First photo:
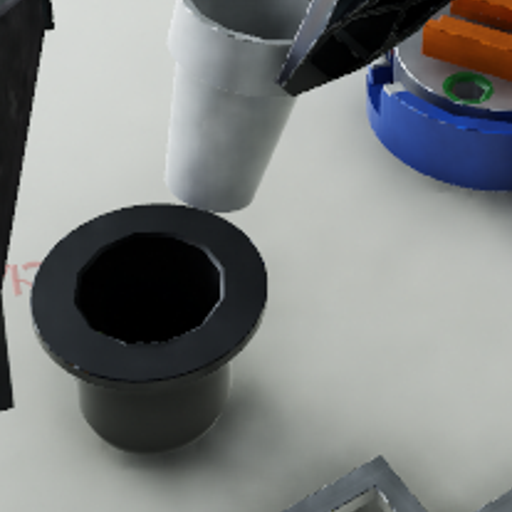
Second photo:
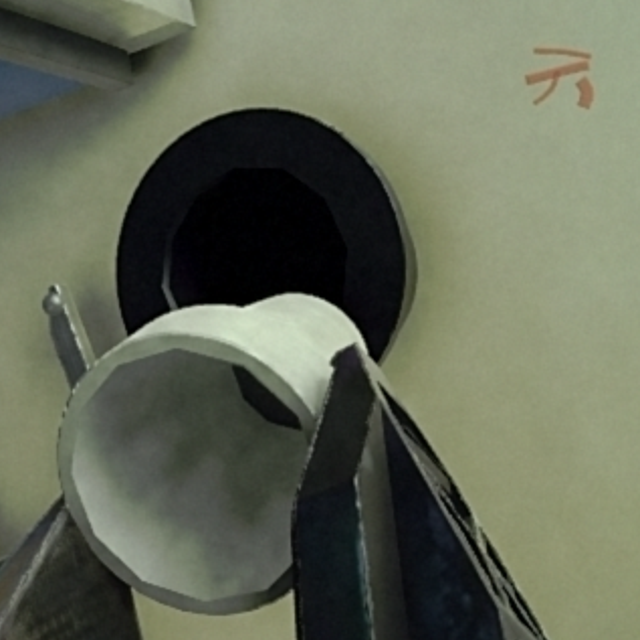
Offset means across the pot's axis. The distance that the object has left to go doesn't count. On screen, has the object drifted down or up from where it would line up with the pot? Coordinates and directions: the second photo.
Down
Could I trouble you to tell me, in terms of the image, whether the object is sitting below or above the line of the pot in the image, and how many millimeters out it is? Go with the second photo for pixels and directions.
Below, 13.9 mm
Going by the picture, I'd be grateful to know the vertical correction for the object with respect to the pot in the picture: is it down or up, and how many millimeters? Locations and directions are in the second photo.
Up, 13.9 mm
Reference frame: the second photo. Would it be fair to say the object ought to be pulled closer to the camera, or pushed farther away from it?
pushed
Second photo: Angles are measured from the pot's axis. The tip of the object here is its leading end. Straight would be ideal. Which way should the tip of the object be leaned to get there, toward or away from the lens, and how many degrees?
Toward the lens, 8°
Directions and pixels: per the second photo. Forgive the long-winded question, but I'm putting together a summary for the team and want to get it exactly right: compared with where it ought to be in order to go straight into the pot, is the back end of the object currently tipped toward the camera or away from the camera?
Toward
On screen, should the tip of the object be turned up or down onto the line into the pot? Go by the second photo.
down
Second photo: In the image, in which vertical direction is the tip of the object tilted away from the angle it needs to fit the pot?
Up
